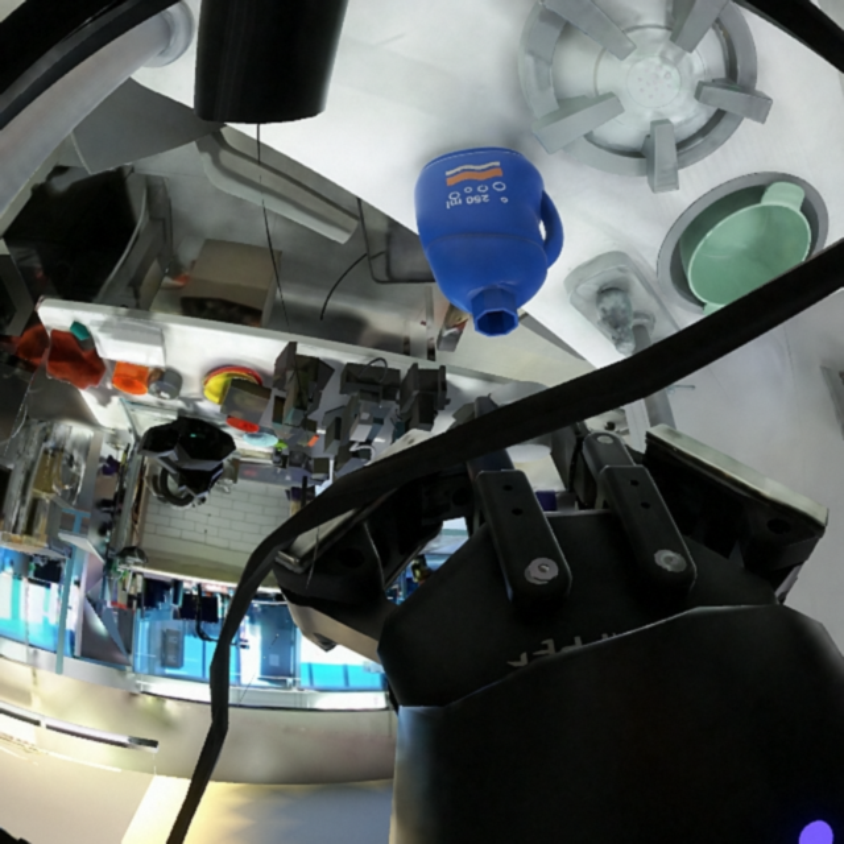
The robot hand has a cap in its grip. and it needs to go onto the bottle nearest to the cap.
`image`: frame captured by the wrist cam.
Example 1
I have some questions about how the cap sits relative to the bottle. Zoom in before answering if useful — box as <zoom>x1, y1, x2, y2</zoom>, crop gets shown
<zoom>400, 300, 640, 540</zoom>
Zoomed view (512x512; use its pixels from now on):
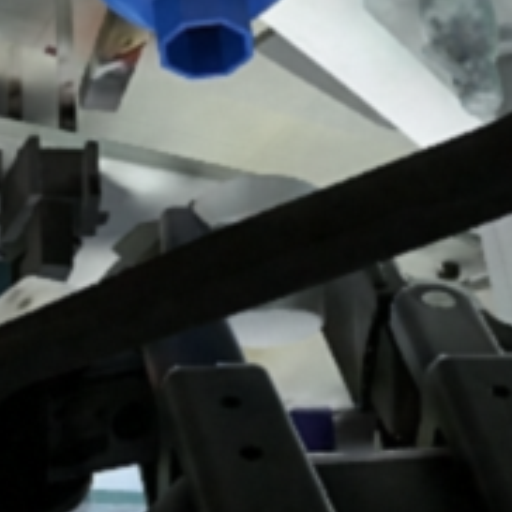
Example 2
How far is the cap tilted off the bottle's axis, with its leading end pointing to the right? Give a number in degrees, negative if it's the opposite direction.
+2
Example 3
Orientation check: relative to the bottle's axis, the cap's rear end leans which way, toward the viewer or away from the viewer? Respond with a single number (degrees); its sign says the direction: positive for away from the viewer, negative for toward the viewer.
0
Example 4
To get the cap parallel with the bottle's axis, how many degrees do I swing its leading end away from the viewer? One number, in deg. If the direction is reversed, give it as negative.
0
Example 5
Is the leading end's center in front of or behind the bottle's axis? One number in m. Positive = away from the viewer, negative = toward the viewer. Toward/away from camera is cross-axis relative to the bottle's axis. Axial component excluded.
+0.0032
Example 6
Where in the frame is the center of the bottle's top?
(206,50)
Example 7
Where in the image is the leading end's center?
(260,207)
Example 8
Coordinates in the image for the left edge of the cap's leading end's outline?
(190,213)
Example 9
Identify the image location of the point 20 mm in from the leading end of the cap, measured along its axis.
(269,310)
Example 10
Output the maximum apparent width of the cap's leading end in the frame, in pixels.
137 px
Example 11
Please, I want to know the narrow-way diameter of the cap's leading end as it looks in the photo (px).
65 px
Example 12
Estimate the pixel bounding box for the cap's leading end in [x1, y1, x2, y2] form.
[191, 171, 328, 238]
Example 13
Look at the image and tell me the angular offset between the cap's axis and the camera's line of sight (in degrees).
62 degrees
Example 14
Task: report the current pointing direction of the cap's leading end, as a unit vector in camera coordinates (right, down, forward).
[0.02, -0.91, 0.42]
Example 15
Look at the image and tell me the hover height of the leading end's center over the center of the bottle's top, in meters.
0.0343 m
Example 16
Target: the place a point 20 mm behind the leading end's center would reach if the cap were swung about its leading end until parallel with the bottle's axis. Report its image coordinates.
(273,310)
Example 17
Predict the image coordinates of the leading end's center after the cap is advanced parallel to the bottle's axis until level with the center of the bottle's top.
(237,56)
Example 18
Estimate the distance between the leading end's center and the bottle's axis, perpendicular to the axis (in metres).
0.0068 m
